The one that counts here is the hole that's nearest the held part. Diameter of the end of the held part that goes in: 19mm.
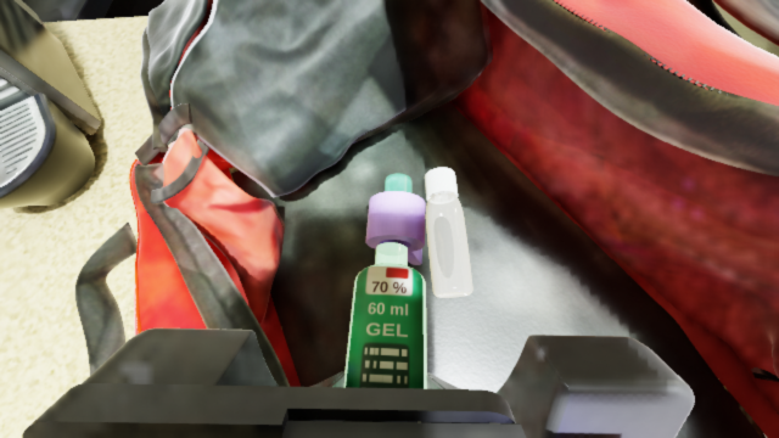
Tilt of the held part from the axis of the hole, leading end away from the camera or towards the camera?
Away

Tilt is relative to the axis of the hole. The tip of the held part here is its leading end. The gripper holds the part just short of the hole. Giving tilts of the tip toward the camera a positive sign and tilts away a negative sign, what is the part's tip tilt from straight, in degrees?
-9°

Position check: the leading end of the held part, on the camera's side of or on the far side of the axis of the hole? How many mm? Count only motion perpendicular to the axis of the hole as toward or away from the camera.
Unclear from this view: somewhere between 8.0 mm to the camera's side and 3.0 mm to the far side. A closer look or another angle would help.

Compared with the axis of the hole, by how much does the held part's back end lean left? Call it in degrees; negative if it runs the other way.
0
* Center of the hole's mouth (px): [395, 244]
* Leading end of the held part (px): [391, 249]
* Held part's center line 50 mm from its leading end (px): [387, 338]
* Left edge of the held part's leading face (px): [376, 248]
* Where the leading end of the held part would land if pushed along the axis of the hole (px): [392, 242]
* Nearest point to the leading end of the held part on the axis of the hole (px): [394, 251]
